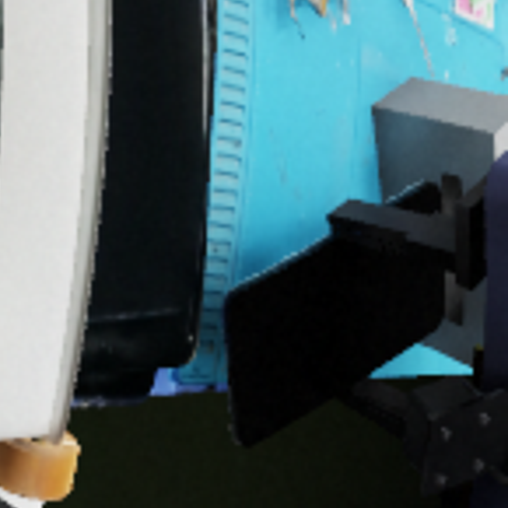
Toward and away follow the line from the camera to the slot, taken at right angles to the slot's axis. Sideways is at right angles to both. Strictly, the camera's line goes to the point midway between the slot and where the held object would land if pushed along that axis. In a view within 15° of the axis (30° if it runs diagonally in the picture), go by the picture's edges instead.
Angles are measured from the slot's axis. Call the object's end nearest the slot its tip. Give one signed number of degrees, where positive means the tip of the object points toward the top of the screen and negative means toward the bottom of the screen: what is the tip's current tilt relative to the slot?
-6.2

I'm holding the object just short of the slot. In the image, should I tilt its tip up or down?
Up

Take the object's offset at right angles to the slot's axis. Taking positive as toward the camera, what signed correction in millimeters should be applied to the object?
-14 mm

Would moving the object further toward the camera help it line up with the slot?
No

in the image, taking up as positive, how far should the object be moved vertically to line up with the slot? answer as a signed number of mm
-4 mm

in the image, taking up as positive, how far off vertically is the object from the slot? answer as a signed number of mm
+4 mm

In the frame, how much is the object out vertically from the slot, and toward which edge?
4 mm, toward the top edge

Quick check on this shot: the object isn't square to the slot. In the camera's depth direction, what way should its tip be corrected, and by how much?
Away from the camera, 6.1°

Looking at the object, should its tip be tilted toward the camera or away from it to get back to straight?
away

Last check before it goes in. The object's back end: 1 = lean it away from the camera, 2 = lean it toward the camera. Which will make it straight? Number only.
2
